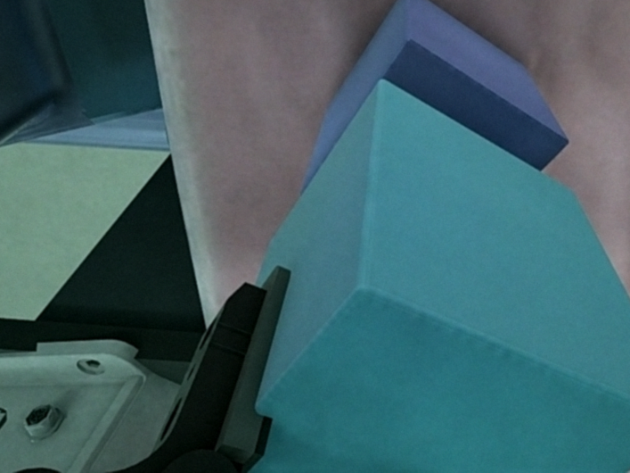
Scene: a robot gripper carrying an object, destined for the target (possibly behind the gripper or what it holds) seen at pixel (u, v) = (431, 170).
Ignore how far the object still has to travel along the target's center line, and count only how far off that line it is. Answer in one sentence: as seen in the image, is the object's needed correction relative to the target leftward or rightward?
Its needed correction is rightward.
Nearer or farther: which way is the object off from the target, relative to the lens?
Farther
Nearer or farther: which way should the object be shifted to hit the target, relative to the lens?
Nearer
